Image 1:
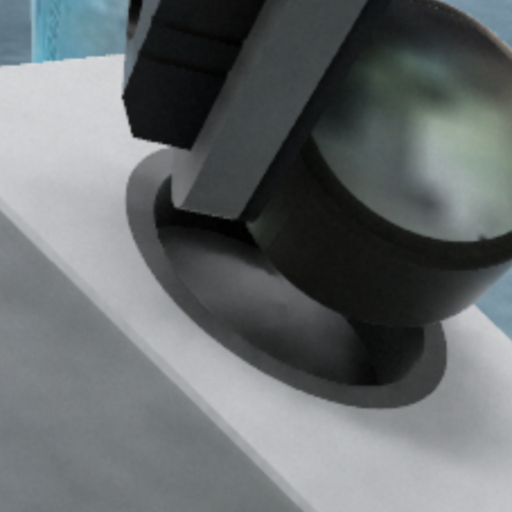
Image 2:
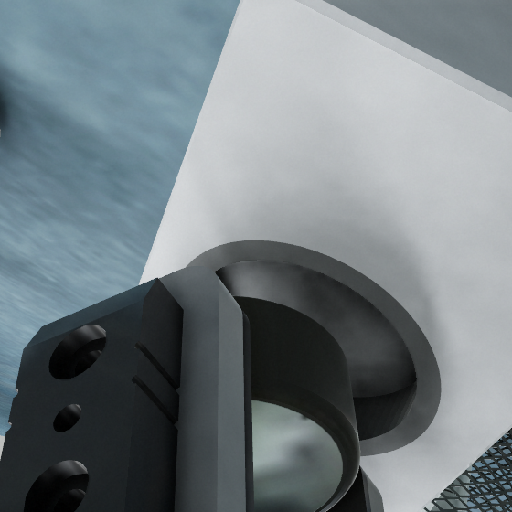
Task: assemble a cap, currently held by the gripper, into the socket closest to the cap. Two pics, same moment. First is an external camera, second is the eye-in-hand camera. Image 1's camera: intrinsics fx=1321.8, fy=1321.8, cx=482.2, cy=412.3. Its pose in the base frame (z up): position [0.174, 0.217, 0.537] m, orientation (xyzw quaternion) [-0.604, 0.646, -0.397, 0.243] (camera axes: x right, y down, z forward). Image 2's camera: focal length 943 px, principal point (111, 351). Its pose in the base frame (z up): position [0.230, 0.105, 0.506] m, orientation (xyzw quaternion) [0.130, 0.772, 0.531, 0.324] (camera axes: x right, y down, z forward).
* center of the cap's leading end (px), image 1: (372, 196)
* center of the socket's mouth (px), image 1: (295, 271)
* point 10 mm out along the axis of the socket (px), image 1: (348, 198)
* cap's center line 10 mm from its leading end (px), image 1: (415, 144)
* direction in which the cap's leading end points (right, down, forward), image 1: [-0.48, 0.35, 0.81]
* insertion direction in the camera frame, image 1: [-0.58, 0.65, 0.49]
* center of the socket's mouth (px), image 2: (295, 357)
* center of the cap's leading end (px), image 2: (224, 378)
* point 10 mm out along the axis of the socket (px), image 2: (265, 410)
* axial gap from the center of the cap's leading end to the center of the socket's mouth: 8.8 mm
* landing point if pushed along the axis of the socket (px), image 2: (252, 332)
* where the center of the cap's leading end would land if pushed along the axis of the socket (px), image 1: (326, 258)

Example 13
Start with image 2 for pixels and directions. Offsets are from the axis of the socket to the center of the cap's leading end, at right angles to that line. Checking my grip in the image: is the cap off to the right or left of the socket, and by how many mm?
Left, 6.3 mm

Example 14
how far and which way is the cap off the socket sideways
6.3 mm left

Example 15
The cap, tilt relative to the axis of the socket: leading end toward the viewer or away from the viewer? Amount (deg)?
away, 10 deg

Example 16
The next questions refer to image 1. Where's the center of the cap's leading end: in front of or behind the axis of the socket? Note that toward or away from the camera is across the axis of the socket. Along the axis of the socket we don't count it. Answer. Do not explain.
behind

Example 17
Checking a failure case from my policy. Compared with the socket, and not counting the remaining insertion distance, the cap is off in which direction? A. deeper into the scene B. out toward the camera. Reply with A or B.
A
